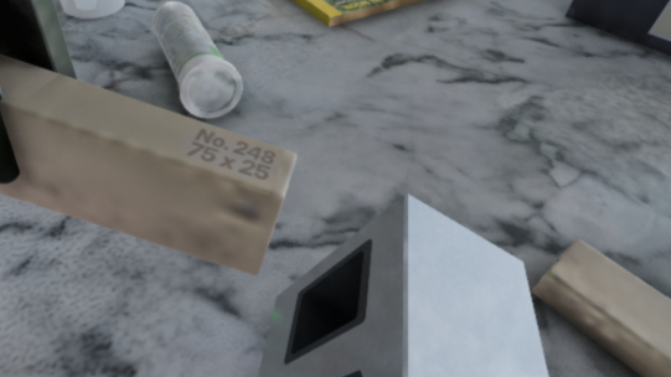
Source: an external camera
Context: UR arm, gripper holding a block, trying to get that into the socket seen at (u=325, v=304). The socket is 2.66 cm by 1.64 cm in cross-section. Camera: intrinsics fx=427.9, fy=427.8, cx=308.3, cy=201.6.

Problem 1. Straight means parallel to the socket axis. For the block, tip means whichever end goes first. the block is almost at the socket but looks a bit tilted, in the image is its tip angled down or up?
its tip is angled up.
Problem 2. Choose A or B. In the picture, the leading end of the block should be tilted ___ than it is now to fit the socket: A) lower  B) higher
A
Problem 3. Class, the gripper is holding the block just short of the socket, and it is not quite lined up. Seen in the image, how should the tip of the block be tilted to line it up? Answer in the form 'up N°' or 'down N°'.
down 8°
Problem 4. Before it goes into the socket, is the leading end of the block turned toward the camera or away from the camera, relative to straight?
toward
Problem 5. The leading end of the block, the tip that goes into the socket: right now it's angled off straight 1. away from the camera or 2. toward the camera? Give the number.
2
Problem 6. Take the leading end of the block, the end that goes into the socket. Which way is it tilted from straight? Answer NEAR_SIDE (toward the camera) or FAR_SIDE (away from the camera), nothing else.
NEAR_SIDE
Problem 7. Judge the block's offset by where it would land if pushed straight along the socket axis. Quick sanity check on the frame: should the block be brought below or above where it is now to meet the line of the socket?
Below
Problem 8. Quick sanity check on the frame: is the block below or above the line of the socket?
Above
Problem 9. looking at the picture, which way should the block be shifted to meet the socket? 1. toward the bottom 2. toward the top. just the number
1
